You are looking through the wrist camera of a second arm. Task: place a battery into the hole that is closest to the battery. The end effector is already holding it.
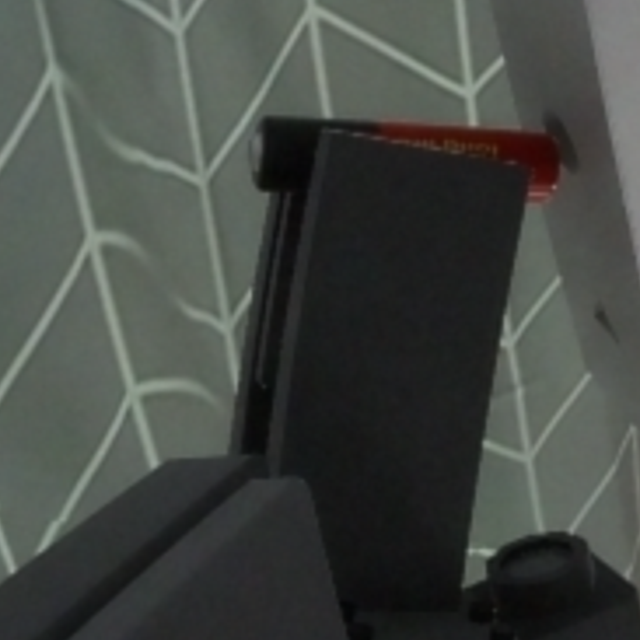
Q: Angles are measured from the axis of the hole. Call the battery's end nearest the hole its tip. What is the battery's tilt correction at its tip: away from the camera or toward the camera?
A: The tip needs 13° toward the camera.
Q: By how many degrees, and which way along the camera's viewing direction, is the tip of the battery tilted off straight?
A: 13° away from the camera
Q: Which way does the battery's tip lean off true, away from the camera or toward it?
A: Away
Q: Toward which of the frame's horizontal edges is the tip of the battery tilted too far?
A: Toward the bottom edge
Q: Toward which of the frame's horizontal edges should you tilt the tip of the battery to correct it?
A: Toward the top edge
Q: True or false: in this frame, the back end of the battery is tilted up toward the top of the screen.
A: True
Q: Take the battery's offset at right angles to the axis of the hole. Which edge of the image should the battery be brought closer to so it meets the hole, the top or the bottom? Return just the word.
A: top
